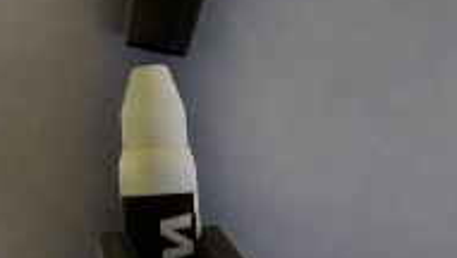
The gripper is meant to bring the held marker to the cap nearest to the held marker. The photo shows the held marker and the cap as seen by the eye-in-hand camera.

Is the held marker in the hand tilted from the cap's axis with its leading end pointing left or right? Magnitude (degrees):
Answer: Left, 15 degrees
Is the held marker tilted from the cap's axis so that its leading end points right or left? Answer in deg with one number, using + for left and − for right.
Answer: 15
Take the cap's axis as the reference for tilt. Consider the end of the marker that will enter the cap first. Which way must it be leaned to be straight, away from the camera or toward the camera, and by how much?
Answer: Toward the camera, 4°
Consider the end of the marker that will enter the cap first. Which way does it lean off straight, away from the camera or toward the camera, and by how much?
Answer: Away from the camera, 4°
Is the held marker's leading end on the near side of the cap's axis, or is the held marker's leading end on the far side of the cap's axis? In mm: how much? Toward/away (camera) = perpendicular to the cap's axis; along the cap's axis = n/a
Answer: Can't tell exactly from this view: probably between 13 mm to the near side and 6 mm to the far side. I'd look again from closer, or from another side.
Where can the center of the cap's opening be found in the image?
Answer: [156, 48]
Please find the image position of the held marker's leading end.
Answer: [149, 68]
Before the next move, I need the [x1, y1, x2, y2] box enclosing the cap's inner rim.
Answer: [125, 40, 187, 55]
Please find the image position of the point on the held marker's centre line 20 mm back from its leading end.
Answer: [155, 155]
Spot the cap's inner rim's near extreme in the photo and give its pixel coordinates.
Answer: [157, 44]
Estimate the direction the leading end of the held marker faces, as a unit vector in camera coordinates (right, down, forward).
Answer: [-0.06, -1.00, 0.07]
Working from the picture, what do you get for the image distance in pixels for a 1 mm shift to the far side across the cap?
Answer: 0.5
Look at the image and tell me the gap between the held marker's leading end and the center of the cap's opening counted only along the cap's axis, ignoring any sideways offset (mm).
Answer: 5 mm
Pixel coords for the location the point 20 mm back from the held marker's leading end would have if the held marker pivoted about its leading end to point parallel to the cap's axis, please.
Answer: [131, 154]
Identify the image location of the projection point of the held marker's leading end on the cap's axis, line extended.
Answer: [151, 70]
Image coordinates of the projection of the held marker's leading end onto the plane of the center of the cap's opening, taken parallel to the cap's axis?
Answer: [154, 45]
